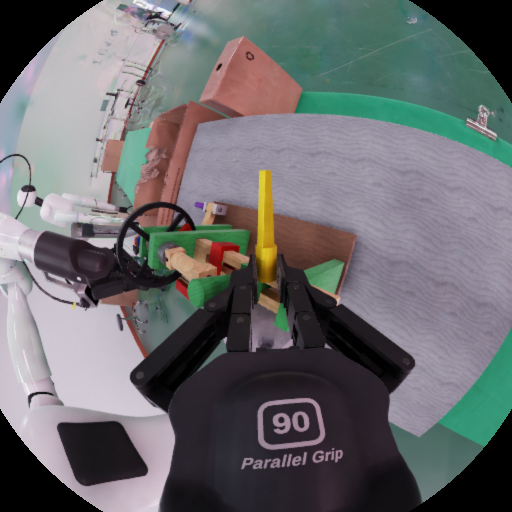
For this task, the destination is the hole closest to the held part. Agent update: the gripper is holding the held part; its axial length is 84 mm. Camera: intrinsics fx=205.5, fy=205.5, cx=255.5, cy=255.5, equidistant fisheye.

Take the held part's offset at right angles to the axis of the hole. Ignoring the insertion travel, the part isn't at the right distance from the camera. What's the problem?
It's too far from the camera.
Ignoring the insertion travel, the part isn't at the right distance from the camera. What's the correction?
Bring it closer to the camera.
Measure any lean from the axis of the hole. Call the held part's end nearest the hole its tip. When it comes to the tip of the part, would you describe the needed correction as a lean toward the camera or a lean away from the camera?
Away
